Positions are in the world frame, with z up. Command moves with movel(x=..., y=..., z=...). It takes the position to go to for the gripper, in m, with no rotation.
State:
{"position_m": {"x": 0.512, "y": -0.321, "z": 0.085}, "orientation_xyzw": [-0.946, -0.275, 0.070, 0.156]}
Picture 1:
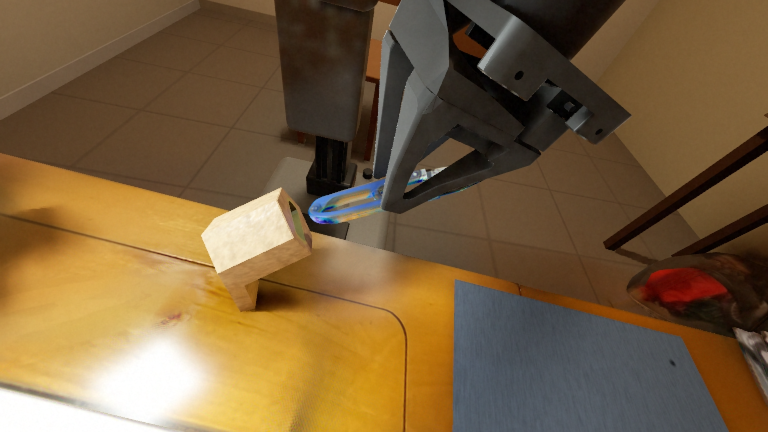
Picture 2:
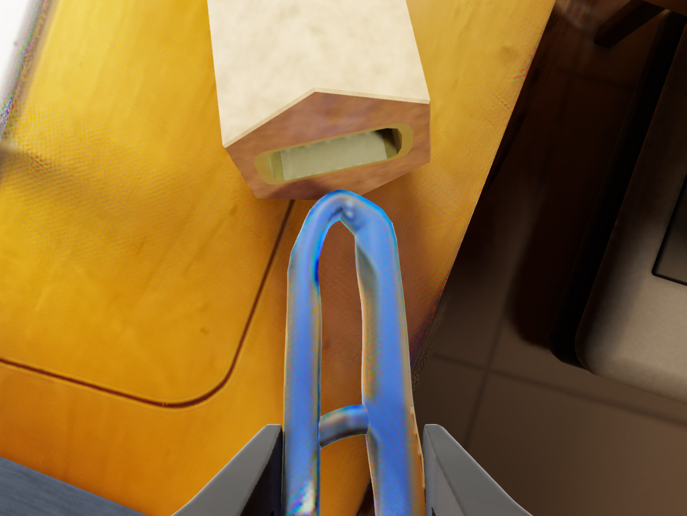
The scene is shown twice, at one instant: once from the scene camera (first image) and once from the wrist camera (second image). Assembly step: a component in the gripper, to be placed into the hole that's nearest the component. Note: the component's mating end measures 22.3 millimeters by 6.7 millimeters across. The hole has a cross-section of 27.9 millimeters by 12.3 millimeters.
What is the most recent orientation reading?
[-0.946, -0.275, 0.070, 0.156]
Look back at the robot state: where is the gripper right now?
{"x": 0.512, "y": -0.321, "z": 0.085}
